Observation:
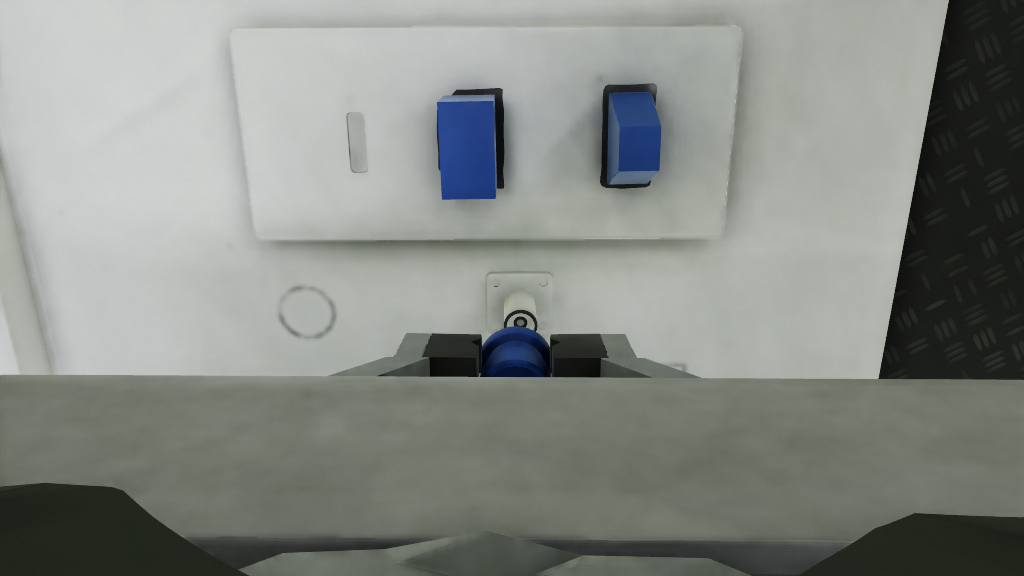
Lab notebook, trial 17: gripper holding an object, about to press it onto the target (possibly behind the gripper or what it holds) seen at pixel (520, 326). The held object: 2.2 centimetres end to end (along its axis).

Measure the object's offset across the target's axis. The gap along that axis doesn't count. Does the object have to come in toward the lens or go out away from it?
out
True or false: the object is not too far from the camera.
True
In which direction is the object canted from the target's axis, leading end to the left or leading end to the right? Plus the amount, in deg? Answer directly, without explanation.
right, 1 degree
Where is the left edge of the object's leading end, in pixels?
(479, 359)
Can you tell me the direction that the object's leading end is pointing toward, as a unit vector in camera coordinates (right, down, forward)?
[0.01, -0.33, 0.94]
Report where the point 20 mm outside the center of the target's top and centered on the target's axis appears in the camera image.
(522, 361)
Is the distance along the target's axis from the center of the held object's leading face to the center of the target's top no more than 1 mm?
no
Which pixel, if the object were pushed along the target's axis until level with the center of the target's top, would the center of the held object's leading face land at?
(514, 301)
